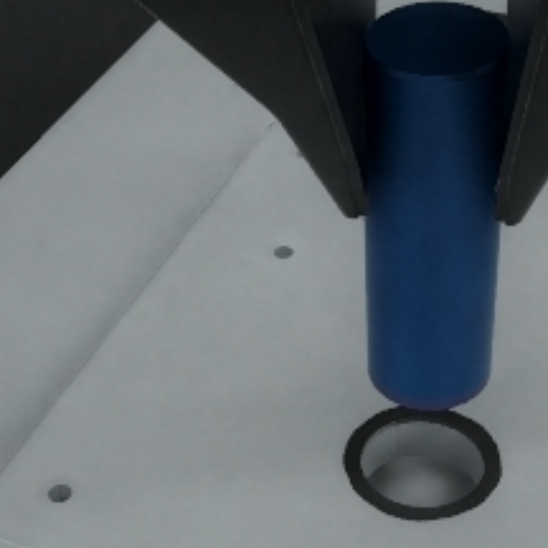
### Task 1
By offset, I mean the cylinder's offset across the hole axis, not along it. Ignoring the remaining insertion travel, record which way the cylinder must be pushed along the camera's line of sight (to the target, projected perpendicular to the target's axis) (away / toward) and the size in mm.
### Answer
Toward, 1 mm
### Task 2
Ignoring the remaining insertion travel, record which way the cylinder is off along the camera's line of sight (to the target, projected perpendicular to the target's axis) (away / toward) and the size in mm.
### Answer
Away, 1 mm
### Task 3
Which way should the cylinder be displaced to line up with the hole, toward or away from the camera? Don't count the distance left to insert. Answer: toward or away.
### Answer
toward
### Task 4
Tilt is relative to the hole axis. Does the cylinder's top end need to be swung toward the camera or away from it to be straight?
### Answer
The top end needs to be swung away from the camera.
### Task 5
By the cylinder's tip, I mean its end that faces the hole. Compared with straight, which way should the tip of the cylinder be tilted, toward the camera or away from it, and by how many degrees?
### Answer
Toward the camera, 3°
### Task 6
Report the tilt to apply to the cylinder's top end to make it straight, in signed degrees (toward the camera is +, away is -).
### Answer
-3°
